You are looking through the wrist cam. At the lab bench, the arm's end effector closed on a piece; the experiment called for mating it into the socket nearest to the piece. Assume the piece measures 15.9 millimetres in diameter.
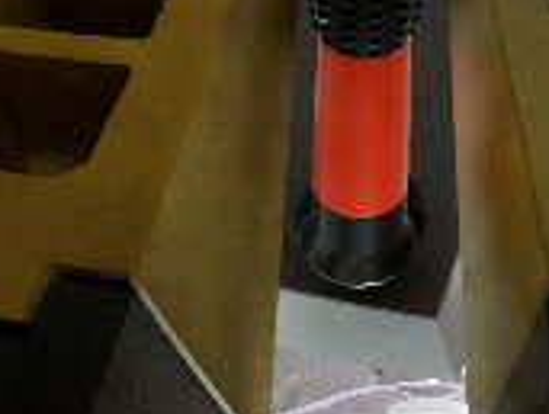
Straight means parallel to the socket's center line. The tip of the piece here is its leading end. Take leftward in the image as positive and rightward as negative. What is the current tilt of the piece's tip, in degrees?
11°
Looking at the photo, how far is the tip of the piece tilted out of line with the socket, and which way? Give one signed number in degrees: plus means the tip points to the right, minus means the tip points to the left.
-11°
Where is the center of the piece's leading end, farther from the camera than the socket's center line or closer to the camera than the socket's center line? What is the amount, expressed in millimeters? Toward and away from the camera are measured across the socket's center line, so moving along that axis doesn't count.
6 mm closer
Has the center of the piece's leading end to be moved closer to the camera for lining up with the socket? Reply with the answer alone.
No
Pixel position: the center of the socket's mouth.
(359, 217)
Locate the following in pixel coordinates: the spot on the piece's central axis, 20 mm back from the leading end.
(360, 169)
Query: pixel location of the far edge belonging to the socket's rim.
(341, 169)
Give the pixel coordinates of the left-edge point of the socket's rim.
(295, 236)
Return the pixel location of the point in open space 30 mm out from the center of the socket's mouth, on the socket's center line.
(318, 101)
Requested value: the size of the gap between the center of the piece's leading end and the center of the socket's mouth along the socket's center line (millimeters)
2
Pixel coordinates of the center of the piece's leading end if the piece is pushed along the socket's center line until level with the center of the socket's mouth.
(361, 252)
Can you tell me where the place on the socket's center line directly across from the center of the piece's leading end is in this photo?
(356, 209)
